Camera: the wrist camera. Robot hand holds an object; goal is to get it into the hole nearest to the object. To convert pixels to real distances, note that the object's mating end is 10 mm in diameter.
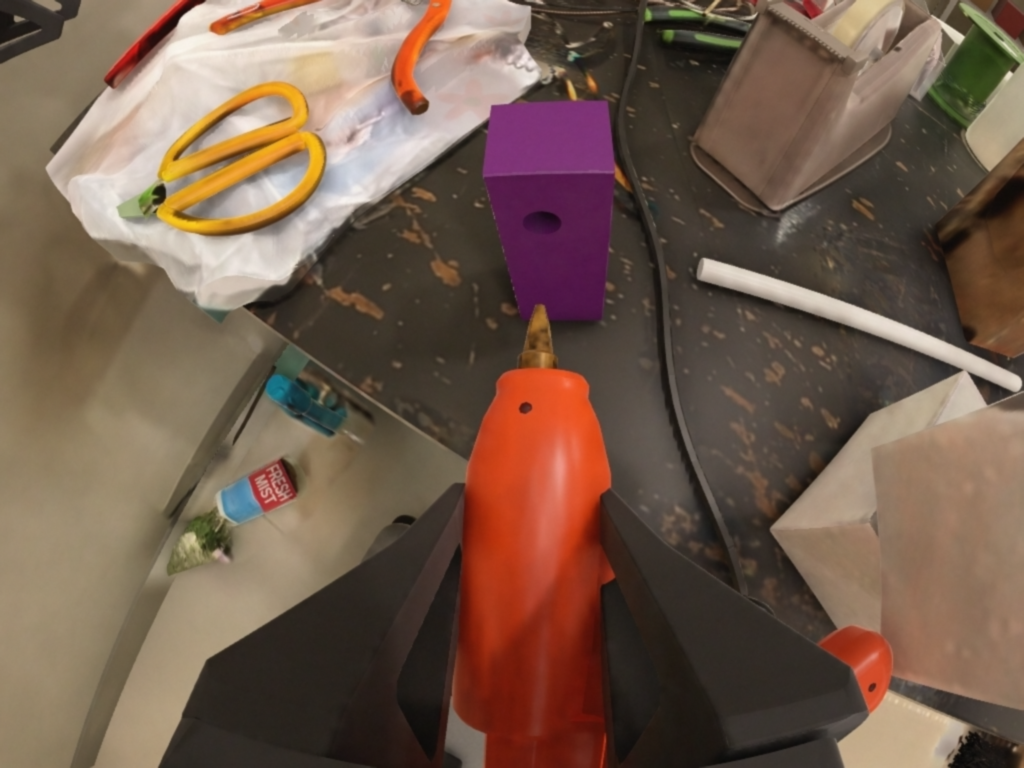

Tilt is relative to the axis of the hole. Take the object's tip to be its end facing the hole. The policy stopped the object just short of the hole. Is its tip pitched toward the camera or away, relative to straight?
Its tip is pitched toward the camera.

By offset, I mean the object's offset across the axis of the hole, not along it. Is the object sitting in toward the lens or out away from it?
in

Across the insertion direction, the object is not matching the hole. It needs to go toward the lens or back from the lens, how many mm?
Back from the lens, 2.5 mm.
